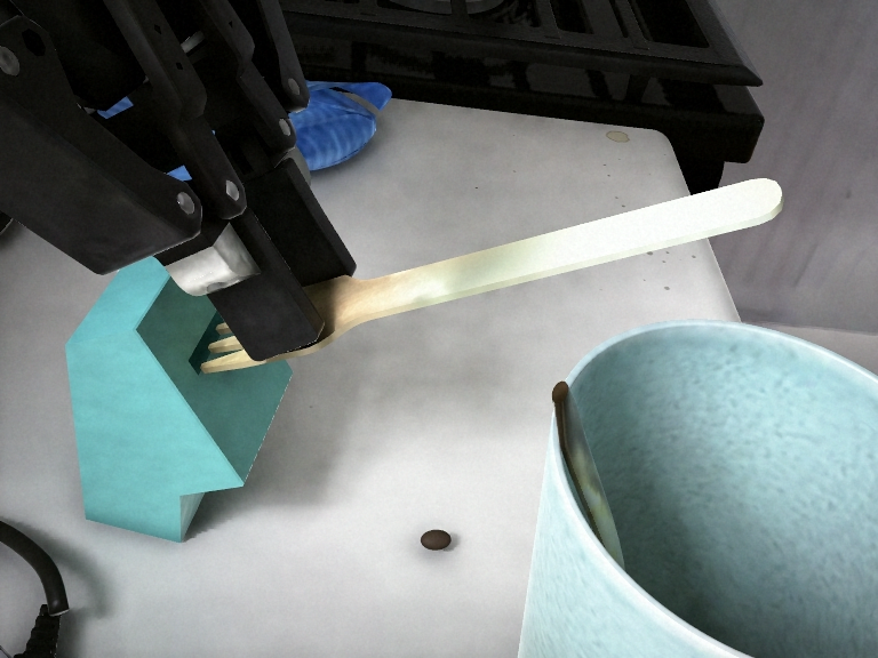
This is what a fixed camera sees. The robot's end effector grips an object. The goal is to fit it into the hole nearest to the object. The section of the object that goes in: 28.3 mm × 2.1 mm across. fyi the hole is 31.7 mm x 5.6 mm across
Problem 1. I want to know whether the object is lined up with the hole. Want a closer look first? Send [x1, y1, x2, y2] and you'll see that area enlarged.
[140, 110, 590, 560]
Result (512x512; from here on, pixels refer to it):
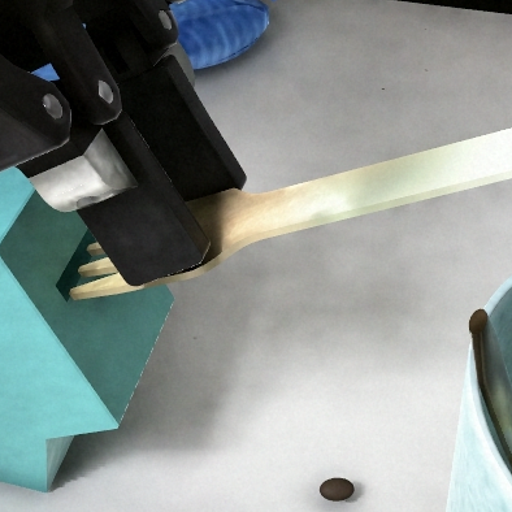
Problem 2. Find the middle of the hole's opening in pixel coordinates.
[84, 252]
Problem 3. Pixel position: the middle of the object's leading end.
[85, 261]
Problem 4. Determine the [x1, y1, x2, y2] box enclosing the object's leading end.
[68, 224, 101, 300]
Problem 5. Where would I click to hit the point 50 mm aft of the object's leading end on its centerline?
[257, 217]
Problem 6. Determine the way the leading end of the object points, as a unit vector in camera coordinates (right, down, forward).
[-0.90, 0.21, 0.39]
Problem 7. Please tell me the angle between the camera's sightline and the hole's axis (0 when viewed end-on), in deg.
56°
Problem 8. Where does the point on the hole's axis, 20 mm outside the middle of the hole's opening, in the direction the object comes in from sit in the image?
[151, 238]
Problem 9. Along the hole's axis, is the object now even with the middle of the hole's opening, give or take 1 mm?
yes
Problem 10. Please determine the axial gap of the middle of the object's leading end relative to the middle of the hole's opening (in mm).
0.3 mm
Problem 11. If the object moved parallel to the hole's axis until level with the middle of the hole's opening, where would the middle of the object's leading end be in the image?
[84, 261]
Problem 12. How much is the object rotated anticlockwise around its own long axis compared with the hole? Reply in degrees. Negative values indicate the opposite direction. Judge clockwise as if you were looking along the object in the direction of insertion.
7
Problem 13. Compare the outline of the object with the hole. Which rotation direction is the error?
Counterclockwise
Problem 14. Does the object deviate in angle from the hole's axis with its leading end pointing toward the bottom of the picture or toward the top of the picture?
down
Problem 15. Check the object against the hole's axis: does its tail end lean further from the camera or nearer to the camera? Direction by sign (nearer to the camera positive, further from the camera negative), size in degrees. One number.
1
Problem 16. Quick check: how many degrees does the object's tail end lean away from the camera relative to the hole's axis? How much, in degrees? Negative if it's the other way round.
-1
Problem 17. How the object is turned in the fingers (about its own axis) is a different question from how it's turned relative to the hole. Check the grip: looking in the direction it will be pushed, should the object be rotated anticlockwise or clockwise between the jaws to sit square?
It should be rotated clockwise between the jaws.
